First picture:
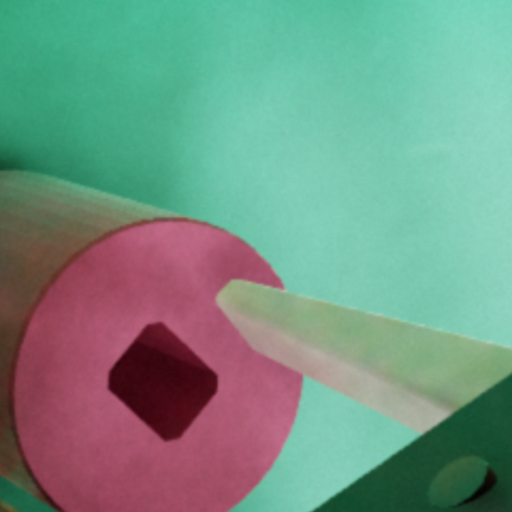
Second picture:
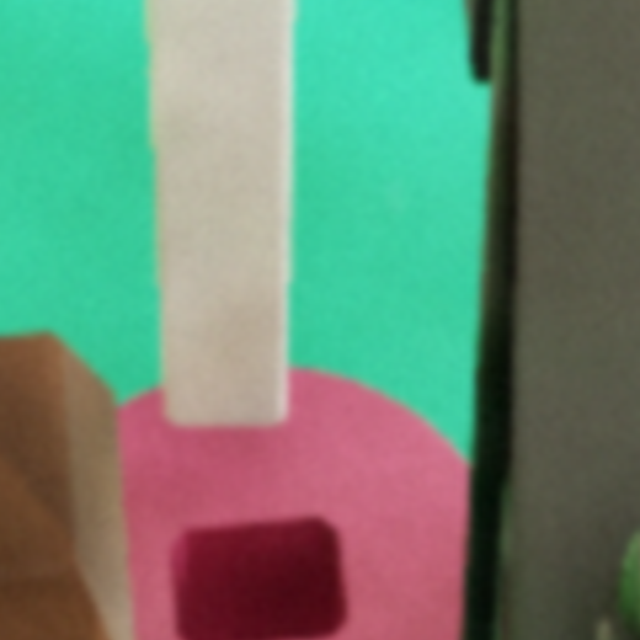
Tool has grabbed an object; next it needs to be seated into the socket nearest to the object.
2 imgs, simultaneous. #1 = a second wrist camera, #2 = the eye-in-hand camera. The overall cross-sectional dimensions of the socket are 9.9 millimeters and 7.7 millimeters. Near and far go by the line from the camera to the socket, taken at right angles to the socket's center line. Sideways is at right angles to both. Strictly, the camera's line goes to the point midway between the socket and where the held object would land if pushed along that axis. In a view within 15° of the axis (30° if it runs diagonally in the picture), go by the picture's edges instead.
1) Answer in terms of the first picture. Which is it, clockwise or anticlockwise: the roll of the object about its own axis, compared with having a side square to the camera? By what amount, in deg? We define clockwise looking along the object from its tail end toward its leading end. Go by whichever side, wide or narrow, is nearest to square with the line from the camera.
28 degrees clockwise
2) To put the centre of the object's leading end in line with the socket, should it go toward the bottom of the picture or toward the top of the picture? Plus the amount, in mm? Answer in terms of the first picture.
8.3 mm down
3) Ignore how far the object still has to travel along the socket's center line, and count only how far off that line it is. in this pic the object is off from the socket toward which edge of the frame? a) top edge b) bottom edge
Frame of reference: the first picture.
a
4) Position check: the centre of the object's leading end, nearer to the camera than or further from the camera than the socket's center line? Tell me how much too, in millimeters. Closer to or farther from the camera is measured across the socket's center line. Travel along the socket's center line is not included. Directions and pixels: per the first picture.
1.6 mm further
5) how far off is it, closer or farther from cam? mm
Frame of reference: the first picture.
farther, 1.6 mm
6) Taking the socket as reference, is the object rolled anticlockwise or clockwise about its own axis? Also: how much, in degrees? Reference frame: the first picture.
6 degrees clockwise
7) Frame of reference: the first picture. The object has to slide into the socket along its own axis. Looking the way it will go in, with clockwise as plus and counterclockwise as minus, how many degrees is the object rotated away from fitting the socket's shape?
+6°
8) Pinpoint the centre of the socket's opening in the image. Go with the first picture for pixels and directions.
(163, 382)
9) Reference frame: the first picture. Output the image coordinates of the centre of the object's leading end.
(243, 313)
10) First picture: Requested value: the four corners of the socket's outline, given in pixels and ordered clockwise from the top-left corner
(154, 314), (224, 382), (171, 448), (100, 381)
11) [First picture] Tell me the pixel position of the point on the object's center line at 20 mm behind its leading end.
(364, 357)
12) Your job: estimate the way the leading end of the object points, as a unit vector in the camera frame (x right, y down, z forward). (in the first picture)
[-0.43, -0.16, 0.89]
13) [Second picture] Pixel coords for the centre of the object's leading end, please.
(225, 407)
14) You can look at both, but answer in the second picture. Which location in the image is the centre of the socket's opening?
(258, 583)
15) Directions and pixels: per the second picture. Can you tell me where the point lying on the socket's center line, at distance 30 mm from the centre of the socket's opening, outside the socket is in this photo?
(259, 305)
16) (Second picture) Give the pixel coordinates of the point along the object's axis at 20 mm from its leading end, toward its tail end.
(224, 216)
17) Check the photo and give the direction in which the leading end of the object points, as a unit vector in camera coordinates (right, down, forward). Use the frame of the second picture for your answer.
[-0.08, 0.66, 0.75]
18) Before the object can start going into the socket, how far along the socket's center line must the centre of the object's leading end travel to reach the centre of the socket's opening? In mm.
5.7 mm
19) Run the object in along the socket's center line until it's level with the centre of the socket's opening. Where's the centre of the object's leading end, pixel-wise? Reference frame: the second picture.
(226, 457)
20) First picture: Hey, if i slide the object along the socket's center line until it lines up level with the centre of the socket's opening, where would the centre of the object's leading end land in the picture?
(212, 302)
